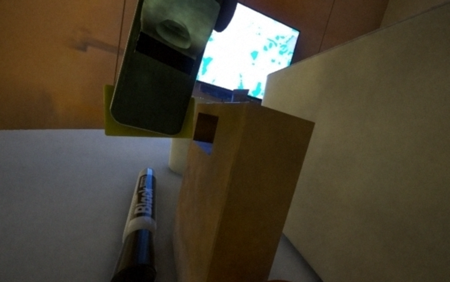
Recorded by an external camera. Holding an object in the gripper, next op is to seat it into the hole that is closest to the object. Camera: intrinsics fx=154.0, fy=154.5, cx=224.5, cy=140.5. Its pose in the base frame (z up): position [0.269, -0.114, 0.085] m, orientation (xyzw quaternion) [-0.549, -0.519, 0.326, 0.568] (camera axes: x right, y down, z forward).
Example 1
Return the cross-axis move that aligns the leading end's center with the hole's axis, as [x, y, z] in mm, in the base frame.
[-1.0, -0.2, -5.6]

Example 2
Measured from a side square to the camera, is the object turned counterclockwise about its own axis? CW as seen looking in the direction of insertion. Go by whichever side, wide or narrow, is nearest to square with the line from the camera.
no

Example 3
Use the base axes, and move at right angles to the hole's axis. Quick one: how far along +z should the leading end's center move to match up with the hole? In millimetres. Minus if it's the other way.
-6

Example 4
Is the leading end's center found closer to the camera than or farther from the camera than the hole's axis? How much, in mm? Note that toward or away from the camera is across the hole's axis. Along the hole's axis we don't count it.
closer, 1 mm
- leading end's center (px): (185, 115)
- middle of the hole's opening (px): (203, 130)
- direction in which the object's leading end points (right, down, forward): [0.90, 0.02, 0.44]
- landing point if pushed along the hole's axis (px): (206, 120)
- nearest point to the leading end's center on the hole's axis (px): (183, 126)
